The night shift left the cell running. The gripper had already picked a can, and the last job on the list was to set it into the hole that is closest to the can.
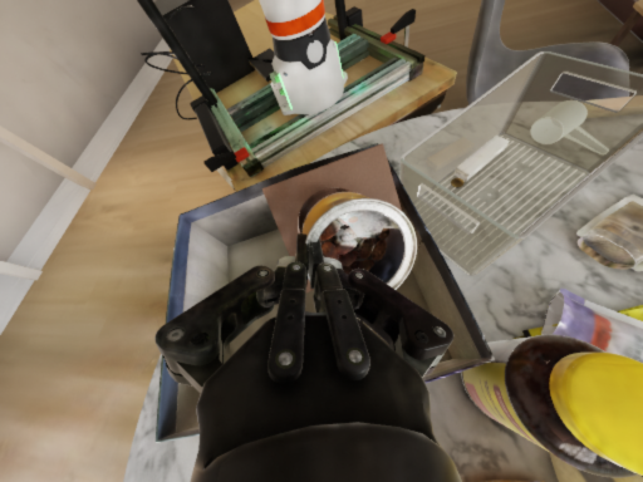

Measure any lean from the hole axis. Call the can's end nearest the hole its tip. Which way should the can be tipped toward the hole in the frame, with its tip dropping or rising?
dropping
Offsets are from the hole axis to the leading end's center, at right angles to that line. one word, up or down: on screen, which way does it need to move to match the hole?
up
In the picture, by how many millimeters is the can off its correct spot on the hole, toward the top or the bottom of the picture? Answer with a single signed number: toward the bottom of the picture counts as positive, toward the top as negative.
+3.8 mm
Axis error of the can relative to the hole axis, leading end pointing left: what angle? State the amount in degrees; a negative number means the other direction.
+5
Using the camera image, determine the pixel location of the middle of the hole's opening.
[335, 225]
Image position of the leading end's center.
[344, 234]
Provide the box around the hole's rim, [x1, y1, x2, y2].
[297, 187, 372, 261]
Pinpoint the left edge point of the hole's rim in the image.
[297, 225]
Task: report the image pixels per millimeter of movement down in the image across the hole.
0.9
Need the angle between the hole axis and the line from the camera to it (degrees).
11 deg
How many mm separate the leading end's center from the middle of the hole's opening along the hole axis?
Can't tell exactly when looking along the axis: about 12 to 39 mm. A look from the side would help.
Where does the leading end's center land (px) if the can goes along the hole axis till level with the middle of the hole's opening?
[339, 228]
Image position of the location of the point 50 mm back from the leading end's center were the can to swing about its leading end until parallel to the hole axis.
[354, 245]
